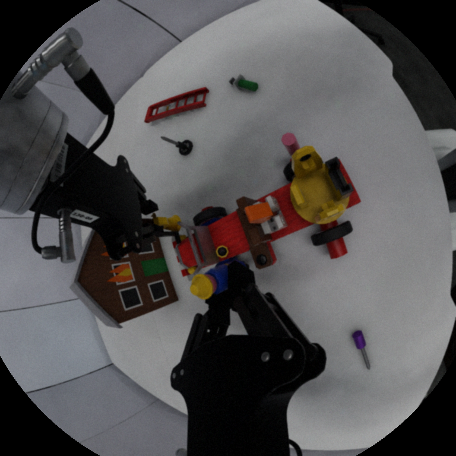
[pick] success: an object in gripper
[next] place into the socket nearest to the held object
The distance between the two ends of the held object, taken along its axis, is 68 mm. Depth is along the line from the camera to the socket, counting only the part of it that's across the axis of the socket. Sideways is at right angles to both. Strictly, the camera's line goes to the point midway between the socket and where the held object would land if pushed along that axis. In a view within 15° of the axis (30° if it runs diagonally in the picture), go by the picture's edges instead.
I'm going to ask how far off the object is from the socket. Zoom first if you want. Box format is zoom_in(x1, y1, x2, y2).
zoom_in(200, 210, 300, 310)
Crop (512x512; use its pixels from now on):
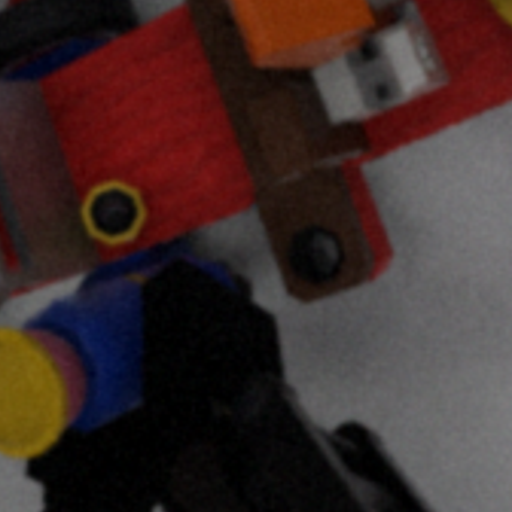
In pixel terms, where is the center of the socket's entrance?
[315, 255]
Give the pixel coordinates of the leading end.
[241, 288]
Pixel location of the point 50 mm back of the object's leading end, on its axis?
[66, 368]
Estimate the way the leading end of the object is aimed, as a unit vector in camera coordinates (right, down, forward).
[0.52, -0.01, 0.86]
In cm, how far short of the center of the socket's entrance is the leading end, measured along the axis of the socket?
3.97 cm
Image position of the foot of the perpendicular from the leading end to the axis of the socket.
[235, 297]
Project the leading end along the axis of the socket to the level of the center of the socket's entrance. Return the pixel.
[321, 248]
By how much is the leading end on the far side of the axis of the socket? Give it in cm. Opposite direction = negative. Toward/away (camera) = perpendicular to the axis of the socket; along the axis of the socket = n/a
-0.18
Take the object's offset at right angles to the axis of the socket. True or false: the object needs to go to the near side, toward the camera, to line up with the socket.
False
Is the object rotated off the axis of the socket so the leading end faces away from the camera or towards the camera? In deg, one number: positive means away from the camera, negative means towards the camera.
-0.4
